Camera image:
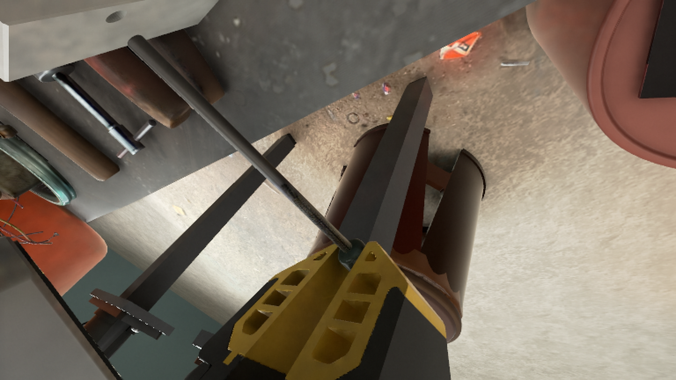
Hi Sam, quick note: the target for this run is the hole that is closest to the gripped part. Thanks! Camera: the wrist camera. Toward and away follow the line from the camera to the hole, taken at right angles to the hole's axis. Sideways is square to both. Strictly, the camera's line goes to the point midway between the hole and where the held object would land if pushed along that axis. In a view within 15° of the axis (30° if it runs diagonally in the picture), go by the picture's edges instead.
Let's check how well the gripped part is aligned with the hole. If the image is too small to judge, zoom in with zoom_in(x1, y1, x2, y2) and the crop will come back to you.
zoom_in(70, 0, 230, 160)
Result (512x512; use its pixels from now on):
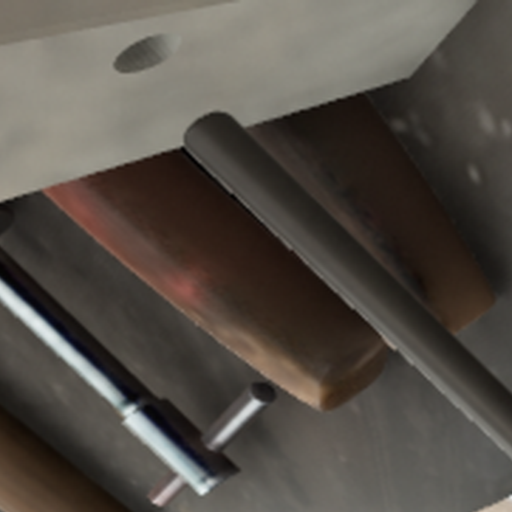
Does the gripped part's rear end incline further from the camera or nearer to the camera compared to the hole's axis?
nearer
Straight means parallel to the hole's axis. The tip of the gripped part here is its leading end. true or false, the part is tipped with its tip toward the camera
false
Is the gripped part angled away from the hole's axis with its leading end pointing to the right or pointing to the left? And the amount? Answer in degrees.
6 degrees left
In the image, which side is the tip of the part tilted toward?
Left
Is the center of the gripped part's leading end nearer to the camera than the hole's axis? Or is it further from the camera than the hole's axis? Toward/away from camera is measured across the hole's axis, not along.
nearer
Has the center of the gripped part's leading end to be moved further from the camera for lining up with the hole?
yes
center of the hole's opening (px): (148, 53)
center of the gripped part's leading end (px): (203, 126)
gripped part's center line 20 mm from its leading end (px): (390, 313)
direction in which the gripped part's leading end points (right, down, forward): [-0.59, -0.69, -0.42]
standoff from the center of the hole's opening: 0.0072 m
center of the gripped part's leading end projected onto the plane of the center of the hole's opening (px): (130, 39)
